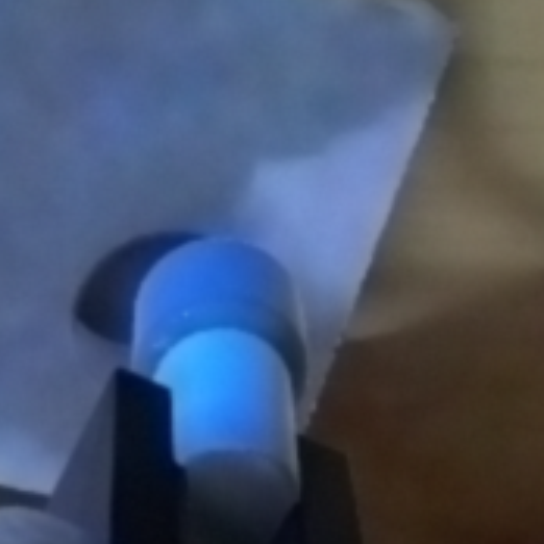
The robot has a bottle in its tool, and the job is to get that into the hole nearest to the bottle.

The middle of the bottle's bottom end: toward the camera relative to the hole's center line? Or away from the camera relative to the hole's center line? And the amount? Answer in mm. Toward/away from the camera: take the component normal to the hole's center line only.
toward, 10 mm

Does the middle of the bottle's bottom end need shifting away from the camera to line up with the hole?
yes

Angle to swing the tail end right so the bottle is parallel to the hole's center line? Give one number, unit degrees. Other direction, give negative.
10
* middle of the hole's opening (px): (166, 320)
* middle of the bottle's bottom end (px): (218, 309)
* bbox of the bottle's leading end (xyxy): [134, 233, 301, 382]
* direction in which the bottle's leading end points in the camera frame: [-0.03, -0.42, 0.90]
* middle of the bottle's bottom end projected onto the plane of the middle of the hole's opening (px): (186, 238)
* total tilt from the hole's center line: 10°
